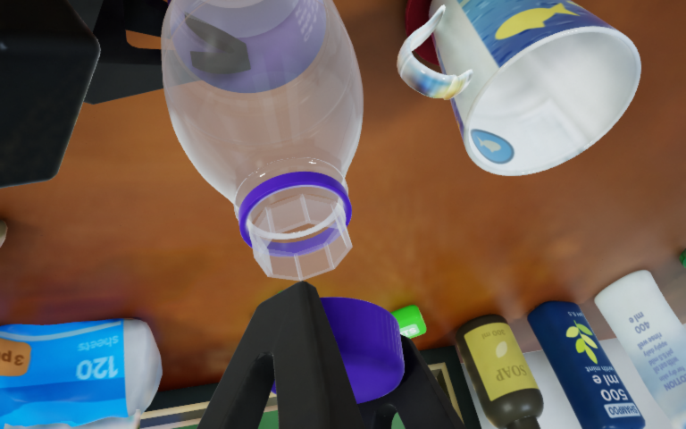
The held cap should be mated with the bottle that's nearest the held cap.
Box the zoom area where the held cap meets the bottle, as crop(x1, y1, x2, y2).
crop(180, 179, 430, 429)
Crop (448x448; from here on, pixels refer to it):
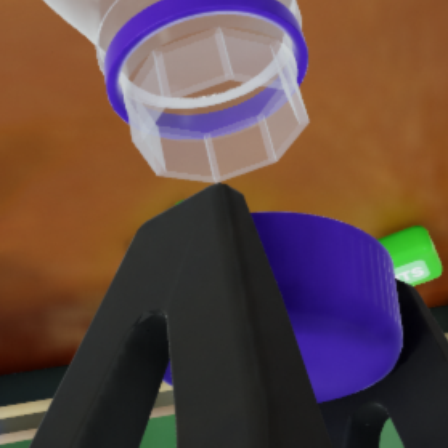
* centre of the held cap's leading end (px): (272,274)
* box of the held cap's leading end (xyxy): [150, 210, 394, 326]
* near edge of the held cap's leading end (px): (258,210)
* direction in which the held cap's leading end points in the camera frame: [-0.02, -0.77, 0.64]
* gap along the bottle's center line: 23 mm
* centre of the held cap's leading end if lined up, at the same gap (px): (256,279)
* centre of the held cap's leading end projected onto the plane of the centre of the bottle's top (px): (236,127)

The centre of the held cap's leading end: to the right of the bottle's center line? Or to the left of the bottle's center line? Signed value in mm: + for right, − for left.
2

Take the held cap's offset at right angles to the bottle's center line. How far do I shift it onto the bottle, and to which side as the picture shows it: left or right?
2 mm to the left

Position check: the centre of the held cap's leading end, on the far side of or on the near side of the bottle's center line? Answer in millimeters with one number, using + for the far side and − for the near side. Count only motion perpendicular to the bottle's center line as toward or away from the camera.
0

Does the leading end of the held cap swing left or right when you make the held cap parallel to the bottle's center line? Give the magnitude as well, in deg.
left, 12 deg

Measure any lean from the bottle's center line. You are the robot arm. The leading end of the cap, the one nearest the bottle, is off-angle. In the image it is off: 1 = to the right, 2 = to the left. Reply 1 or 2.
1
